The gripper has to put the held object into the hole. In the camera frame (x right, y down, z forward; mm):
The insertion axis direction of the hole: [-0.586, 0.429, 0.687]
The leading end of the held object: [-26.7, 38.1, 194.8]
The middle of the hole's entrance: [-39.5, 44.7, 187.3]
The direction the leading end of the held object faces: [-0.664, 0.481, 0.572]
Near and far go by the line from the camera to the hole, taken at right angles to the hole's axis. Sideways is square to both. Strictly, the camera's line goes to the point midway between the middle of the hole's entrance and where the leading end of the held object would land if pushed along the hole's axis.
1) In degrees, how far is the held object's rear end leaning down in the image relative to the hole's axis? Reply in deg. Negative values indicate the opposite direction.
-1
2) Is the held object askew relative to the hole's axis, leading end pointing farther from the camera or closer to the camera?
closer
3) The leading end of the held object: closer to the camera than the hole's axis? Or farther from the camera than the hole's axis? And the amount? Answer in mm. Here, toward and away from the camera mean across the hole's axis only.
farther, 15.4 mm
